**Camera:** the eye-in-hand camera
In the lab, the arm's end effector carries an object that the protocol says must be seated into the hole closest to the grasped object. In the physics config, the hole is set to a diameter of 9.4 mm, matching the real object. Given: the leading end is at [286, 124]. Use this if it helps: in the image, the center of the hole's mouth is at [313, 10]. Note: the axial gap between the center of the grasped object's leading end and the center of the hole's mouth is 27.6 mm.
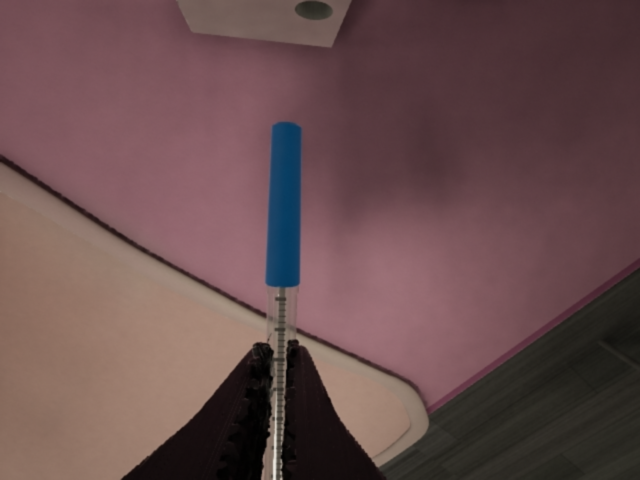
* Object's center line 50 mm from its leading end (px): [281, 317]
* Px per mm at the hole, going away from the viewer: 2.0
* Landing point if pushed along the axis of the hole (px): [291, 7]
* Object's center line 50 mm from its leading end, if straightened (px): [279, 314]

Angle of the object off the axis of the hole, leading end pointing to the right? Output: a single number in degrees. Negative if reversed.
-1

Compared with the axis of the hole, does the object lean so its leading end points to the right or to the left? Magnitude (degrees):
Left, 1°

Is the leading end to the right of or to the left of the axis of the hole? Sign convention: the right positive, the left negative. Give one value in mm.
-5.6

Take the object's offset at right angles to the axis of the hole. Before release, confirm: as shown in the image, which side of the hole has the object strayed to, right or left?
Left

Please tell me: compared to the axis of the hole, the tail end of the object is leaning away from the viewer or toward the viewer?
Toward

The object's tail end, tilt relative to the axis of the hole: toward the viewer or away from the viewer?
Toward
